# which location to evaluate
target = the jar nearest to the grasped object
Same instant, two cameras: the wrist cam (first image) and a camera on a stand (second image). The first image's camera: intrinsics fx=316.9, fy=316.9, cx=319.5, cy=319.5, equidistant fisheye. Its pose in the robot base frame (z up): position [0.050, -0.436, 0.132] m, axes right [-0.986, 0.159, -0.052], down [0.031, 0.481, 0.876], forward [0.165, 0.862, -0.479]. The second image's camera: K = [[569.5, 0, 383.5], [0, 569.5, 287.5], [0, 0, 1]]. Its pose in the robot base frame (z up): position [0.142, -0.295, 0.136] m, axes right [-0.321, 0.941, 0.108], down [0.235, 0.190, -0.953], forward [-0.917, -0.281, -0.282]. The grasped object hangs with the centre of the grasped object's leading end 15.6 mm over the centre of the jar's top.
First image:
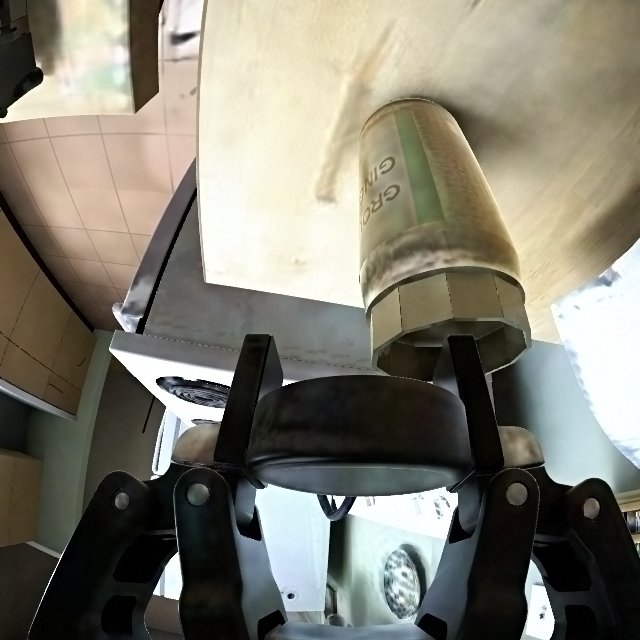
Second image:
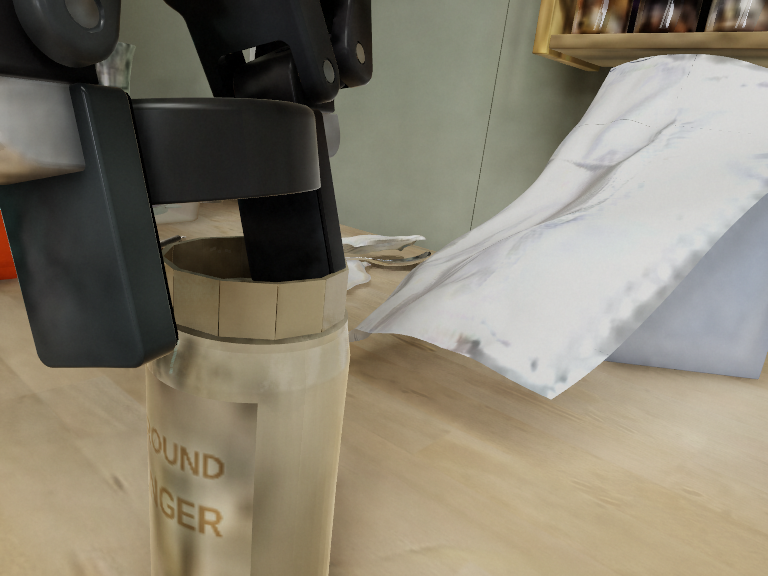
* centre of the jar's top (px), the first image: [452, 358]
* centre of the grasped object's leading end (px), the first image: [359, 421]
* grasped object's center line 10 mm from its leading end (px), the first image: [359, 462]
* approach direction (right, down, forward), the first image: [0.05, -0.88, 0.48]
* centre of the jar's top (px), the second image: [257, 256]
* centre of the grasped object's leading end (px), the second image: [189, 197]
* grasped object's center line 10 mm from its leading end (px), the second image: [181, 142]
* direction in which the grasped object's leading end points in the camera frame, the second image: [0.07, 0.97, 0.21]
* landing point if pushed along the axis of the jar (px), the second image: [188, 278]
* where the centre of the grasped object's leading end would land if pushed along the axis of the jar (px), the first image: [360, 359]
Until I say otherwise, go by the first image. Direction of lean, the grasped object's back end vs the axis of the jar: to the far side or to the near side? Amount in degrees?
10.7 degrees to the near side
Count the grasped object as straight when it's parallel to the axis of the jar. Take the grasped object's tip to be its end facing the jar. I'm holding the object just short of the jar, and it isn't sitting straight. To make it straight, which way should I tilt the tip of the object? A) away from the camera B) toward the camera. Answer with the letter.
B
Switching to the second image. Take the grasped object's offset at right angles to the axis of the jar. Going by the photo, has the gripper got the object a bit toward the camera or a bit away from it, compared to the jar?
A bit toward the camera, 19.3 mm.
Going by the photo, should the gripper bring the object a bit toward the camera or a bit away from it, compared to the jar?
A bit away from the camera, 19.3 mm.
